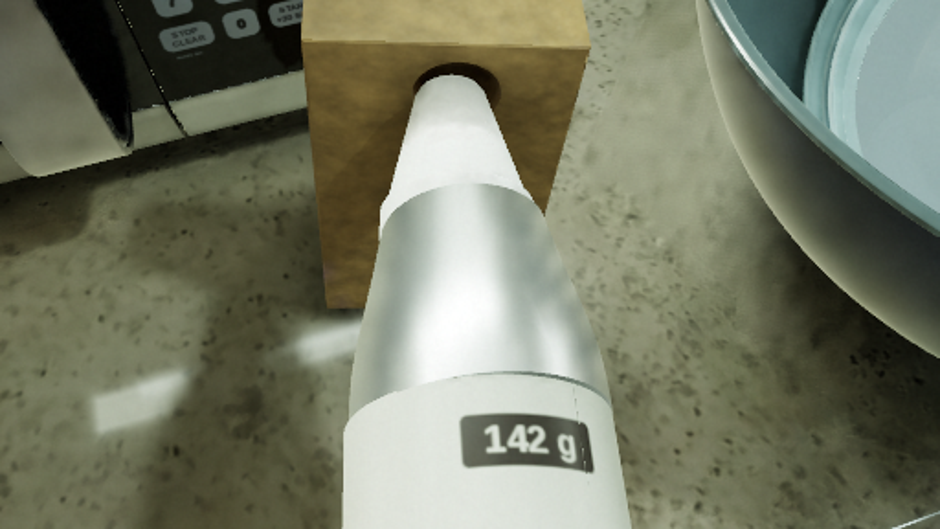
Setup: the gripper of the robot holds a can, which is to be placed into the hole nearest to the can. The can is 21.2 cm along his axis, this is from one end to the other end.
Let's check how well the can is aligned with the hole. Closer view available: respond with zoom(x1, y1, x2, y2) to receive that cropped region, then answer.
zoom(330, 0, 730, 400)
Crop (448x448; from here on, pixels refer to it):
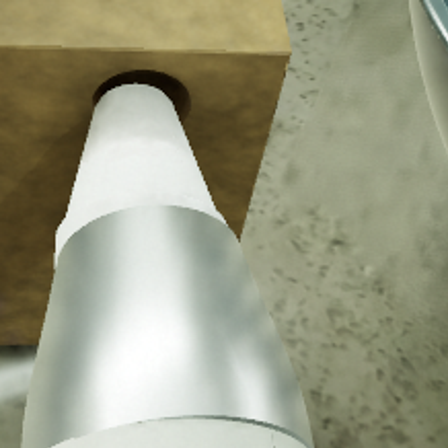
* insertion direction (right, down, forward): [-0.07, -0.84, 0.54]
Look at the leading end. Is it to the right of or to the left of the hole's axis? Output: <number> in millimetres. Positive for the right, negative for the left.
-1.7
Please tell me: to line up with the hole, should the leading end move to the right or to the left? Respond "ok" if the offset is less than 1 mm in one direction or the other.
right
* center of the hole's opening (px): (141, 105)
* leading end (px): (133, 105)
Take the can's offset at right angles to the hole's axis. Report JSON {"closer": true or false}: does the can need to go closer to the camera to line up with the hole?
{"closer": false}
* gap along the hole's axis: 2.1 mm
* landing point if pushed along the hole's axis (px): (133, 98)
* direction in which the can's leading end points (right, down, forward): [-0.07, -0.84, 0.54]
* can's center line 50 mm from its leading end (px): (147, 286)
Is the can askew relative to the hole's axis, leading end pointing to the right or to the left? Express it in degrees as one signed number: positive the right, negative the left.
0
